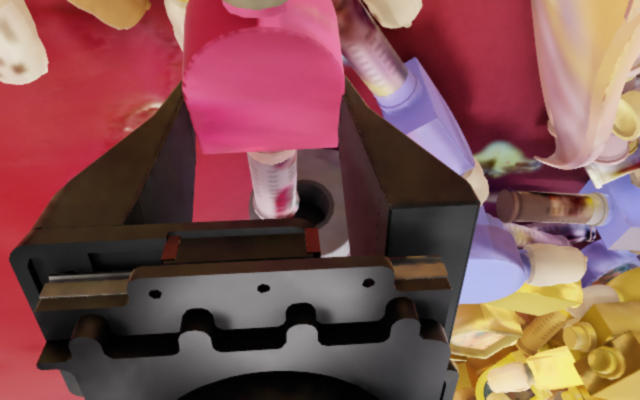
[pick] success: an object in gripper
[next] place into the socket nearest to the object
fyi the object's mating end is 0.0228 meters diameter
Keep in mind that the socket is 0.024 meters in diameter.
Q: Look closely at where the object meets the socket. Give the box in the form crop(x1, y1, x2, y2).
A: crop(170, 110, 350, 290)
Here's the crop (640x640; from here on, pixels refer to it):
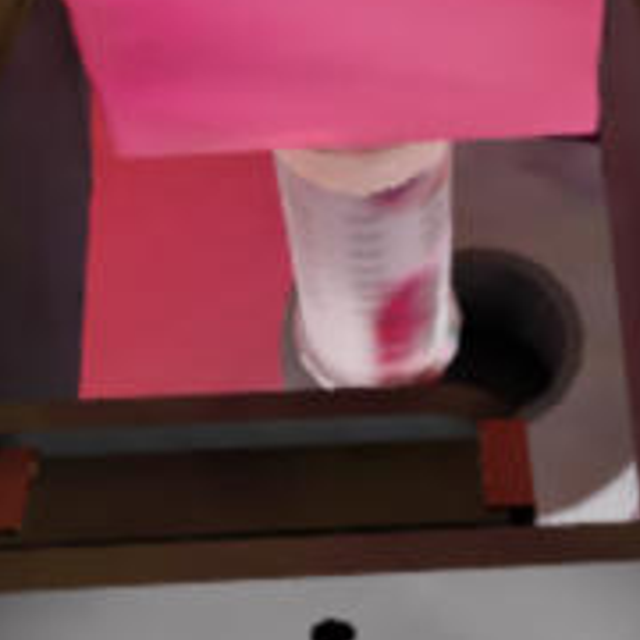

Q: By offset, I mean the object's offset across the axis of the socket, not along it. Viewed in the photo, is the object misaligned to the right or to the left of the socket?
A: Left

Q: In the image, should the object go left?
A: No

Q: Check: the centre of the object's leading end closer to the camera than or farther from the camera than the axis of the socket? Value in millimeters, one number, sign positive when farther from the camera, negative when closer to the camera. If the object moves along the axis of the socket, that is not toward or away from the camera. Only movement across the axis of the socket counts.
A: 0.9

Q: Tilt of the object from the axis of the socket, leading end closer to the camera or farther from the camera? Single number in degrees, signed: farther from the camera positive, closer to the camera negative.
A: 0

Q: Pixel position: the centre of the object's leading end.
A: (378, 330)

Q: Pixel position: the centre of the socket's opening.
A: (481, 338)

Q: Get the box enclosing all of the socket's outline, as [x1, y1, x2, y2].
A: [397, 263, 565, 416]

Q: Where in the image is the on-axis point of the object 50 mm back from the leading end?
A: (362, 151)

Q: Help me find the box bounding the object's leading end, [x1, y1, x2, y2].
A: [295, 257, 460, 406]

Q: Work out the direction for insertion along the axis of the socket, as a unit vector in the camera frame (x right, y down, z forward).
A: [-0.05, 0.43, 0.90]

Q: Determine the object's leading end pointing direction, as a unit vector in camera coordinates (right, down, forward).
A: [-0.04, 0.43, 0.90]

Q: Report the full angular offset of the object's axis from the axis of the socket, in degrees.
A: 1 deg
